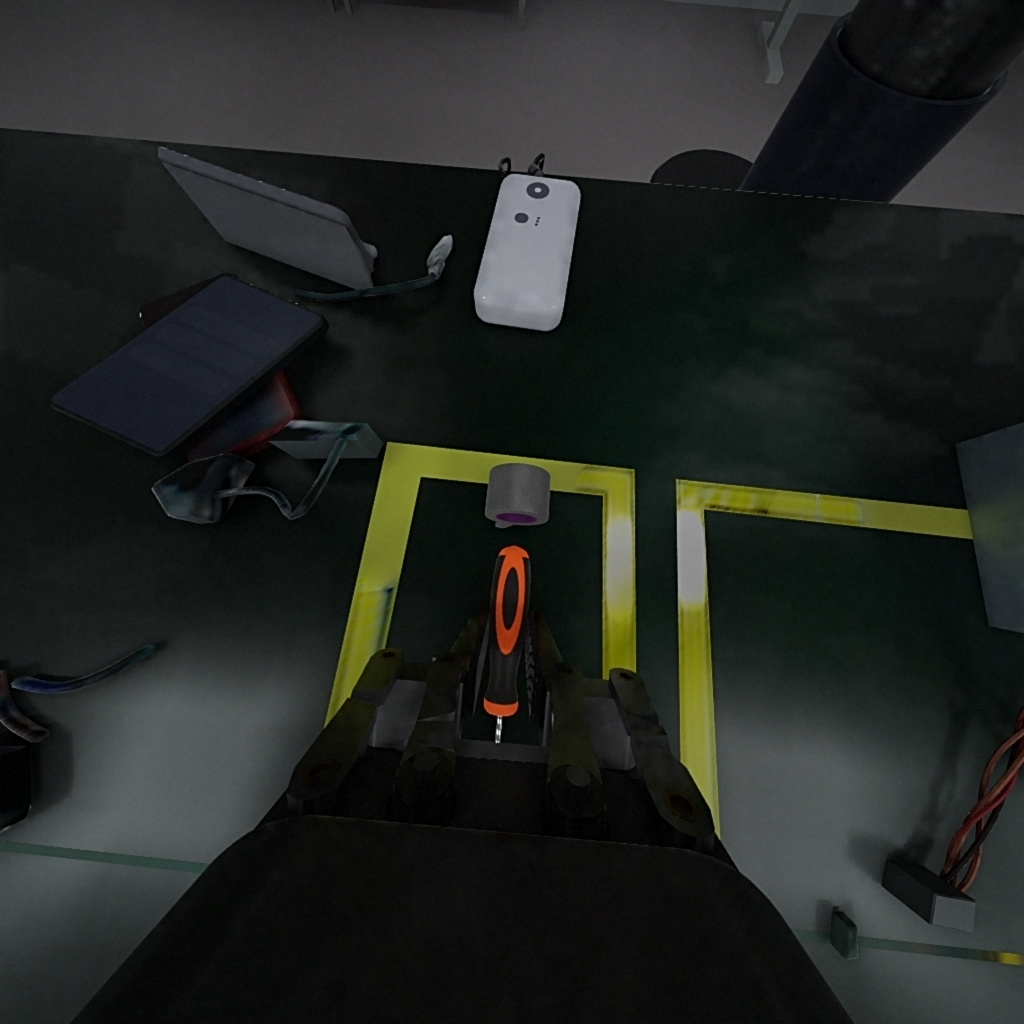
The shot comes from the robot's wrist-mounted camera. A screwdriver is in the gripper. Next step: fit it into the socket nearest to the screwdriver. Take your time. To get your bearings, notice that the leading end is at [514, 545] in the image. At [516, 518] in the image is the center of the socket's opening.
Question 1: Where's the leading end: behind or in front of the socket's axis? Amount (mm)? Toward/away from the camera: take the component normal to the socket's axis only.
Hard to tell from this view: probably between 4.0 mm in front and 8.0 mm behind. A closer look or another angle would help.
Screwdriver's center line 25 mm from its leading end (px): [510, 588]
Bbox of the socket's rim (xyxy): [498, 513, 535, 522]
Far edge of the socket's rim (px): [516, 522]
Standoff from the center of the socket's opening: 16.7 mm
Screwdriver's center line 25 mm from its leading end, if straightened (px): [511, 588]
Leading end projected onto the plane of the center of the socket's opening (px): [516, 519]
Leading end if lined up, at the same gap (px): [514, 545]
